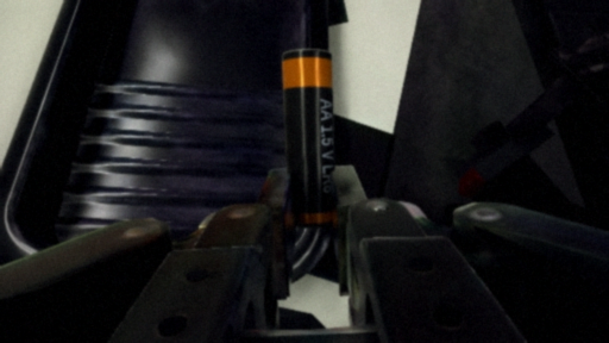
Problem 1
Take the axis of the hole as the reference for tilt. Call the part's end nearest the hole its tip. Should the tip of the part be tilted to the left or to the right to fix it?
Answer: The tip should be tilted to the left.
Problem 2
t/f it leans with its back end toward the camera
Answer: false
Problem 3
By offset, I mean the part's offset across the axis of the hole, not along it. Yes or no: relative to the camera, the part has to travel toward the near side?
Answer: Yes
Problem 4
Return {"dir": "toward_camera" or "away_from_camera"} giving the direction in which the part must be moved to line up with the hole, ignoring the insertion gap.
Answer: {"dir": "toward_camera"}
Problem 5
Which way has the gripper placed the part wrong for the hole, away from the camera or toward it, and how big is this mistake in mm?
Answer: Away from the camera, 1.9 mm.
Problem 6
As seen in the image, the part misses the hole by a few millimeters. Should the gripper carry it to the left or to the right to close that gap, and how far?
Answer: To the right, 2.4 mm
